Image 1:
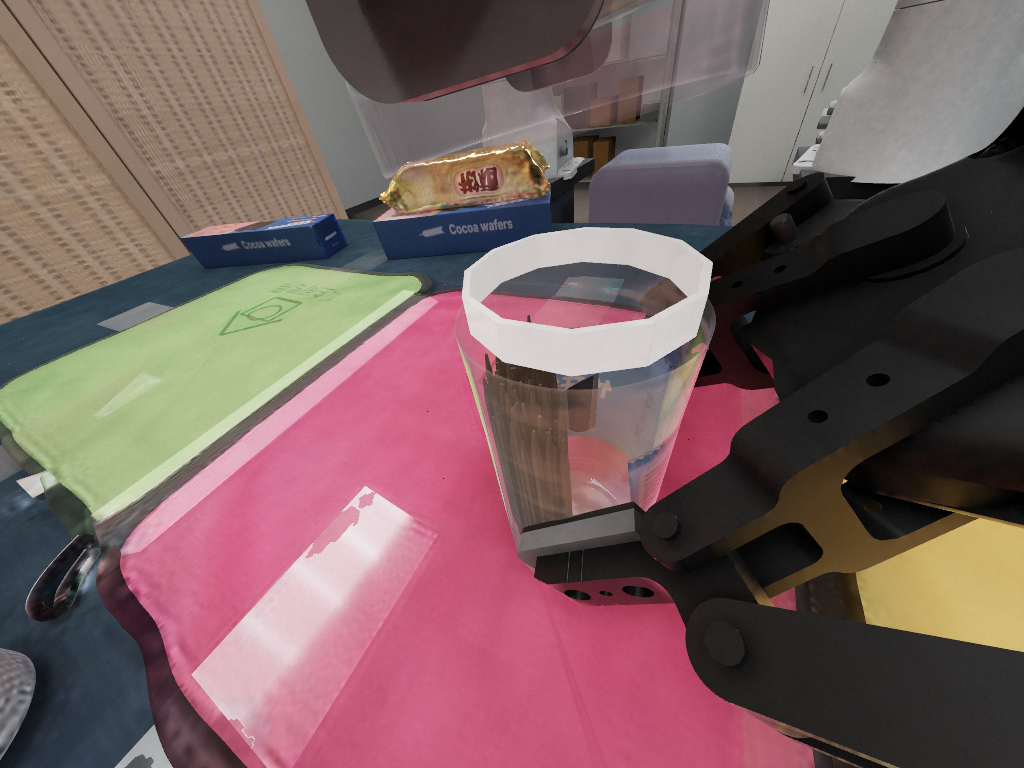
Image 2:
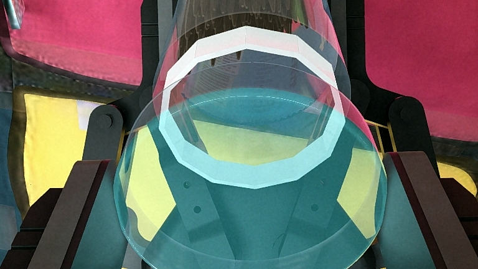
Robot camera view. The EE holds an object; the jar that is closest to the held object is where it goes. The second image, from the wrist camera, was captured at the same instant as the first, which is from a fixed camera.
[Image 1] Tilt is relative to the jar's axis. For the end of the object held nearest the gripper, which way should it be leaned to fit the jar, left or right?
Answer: right
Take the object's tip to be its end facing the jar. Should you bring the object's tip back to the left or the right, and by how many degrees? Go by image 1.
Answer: The left, 6.8°
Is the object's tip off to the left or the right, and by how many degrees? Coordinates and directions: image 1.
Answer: The right, 6.8°
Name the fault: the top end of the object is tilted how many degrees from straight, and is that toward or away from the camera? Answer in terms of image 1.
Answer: 1.6 degrees away from the camera
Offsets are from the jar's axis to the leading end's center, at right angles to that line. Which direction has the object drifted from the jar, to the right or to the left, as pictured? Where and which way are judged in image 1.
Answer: It has drifted to the left.
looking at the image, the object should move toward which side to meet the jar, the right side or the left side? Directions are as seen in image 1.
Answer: the right side
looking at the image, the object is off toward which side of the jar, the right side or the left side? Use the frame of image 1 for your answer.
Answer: the left side
